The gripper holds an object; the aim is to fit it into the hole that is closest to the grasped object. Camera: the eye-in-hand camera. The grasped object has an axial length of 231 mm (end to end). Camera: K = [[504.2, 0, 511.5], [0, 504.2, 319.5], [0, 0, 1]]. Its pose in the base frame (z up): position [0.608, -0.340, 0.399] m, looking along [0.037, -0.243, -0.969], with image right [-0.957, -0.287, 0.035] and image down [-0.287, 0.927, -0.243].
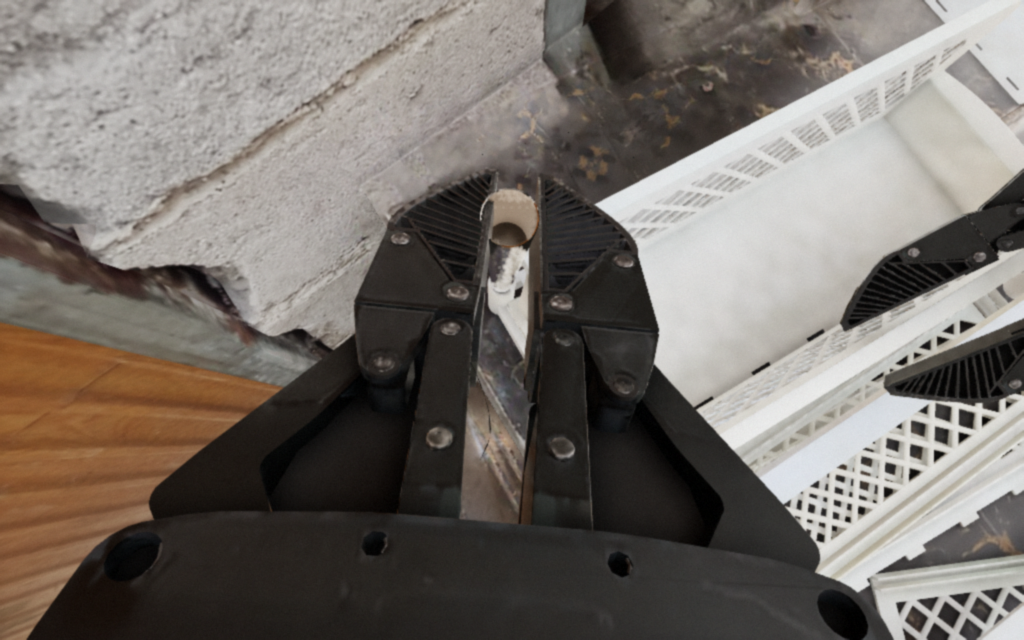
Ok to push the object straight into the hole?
Not yet. Tilt the object's back end 14 degrees away from the camera, pivoting on its leading end. Then guide it straight in.
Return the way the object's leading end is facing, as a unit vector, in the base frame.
[0.07, -0.24, -0.97]
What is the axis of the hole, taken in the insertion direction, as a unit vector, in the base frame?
[0.00, 0.00, -1.00]
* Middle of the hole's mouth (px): (501, 283)
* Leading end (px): (501, 281)
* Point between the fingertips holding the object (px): (514, 208)
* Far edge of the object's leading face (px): (502, 270)
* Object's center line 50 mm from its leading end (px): (502, 275)
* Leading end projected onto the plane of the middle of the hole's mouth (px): (501, 282)
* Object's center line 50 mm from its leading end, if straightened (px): (503, 255)
